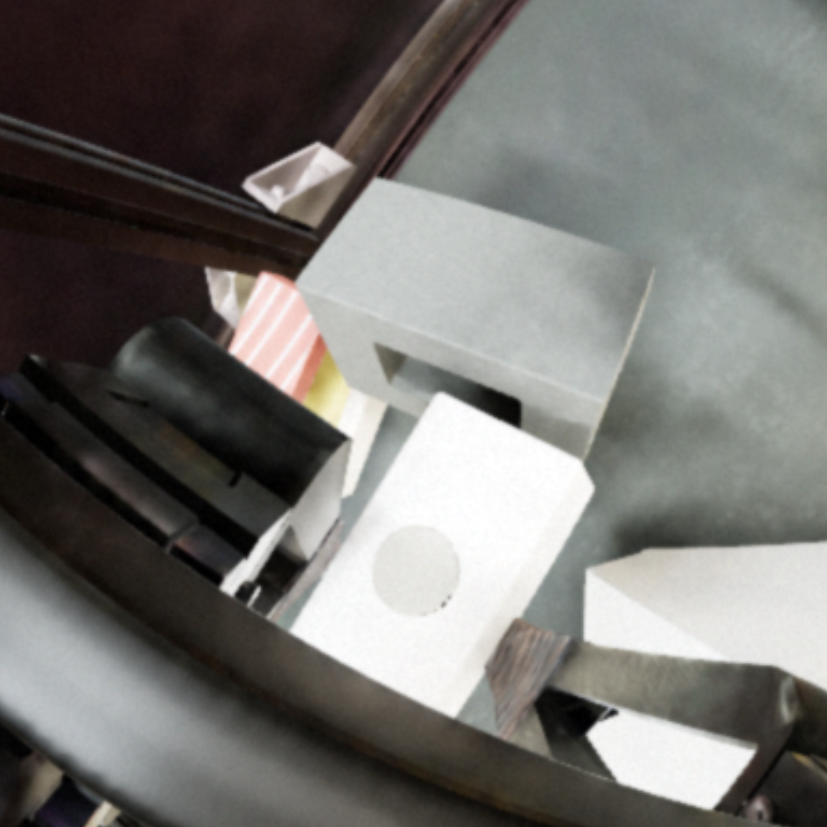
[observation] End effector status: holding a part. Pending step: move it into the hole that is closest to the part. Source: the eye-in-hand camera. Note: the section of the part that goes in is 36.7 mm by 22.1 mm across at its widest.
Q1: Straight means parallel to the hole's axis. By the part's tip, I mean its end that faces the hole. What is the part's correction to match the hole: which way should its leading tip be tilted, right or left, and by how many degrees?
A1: Left, 4 degrees
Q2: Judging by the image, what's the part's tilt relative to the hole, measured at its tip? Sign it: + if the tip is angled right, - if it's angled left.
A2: 4°
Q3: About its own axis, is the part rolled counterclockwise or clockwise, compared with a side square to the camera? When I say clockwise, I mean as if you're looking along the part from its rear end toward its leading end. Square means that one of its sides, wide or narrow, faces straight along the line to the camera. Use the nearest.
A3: counterclockwise
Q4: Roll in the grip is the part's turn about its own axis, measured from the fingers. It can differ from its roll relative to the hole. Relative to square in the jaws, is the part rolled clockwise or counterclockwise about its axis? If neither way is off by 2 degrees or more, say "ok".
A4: counterclockwise
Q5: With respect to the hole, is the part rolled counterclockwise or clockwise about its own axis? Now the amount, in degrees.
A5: counterclockwise, 13 degrees
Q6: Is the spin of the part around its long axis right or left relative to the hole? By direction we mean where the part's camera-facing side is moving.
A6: left
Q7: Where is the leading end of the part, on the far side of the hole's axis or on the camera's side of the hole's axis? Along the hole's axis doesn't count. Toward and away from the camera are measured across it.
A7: camera's side
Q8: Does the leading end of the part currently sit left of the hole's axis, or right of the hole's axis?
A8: right
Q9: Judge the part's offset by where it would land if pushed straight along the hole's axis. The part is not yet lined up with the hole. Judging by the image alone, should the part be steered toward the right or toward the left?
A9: Toward the left
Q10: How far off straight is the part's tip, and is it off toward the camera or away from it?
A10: 11°, toward the camera
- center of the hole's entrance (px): (448, 392)
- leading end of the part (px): (519, 438)
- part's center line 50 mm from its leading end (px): (401, 631)
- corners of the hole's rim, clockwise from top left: (371, 340), (522, 400), (519, 440), (389, 385)
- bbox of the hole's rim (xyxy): [371, 340, 522, 440]
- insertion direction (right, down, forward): [0.44, -0.81, 0.39]
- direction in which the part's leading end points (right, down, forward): [0.52, -0.83, 0.20]
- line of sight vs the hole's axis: 69 degrees
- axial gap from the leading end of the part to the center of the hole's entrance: 5.7 mm
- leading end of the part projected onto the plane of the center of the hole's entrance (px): (529, 417)
